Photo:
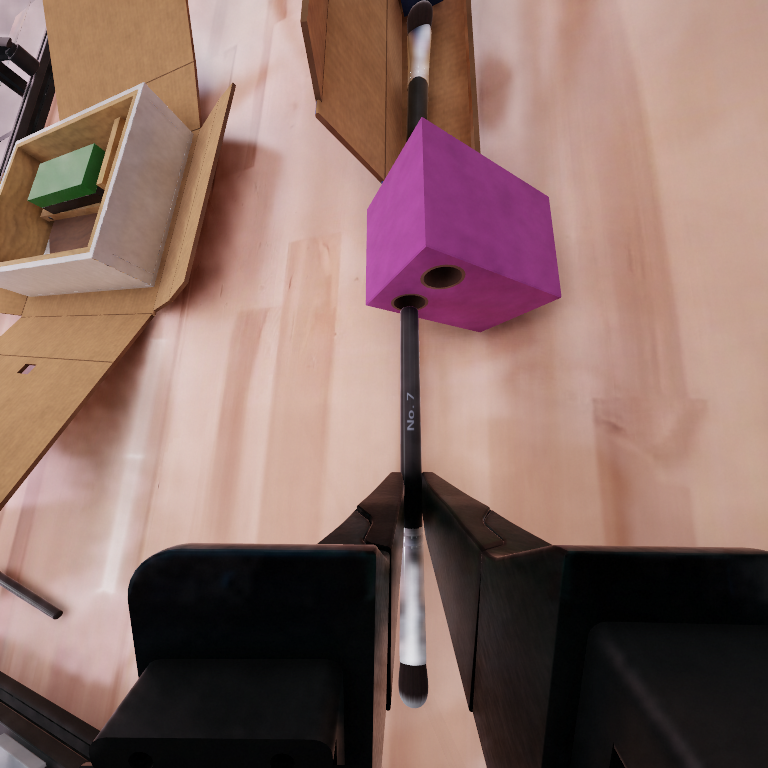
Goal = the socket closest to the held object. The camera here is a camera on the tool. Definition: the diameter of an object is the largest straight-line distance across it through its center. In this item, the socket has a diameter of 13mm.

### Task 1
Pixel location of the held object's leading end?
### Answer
(409, 307)
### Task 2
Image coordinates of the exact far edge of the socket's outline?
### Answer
(409, 310)
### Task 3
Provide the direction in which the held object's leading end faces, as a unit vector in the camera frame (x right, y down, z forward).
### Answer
[0.00, -0.99, 0.16]
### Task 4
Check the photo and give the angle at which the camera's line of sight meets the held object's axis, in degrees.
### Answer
66.0°
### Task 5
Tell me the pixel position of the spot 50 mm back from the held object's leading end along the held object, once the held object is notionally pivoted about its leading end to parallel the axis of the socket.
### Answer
(411, 435)
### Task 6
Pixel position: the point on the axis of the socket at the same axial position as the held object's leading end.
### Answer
(409, 310)
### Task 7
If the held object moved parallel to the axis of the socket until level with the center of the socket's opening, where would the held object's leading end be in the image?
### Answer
(409, 299)
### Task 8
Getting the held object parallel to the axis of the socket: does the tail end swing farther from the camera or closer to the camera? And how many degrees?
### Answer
closer, 2.0°
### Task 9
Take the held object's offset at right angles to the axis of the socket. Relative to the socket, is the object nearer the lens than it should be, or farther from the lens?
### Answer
Nearer
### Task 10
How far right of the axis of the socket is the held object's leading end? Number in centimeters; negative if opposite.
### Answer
-0.02
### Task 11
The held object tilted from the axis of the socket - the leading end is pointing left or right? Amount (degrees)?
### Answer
right, 0.3°
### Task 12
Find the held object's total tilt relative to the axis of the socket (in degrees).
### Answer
2.0°
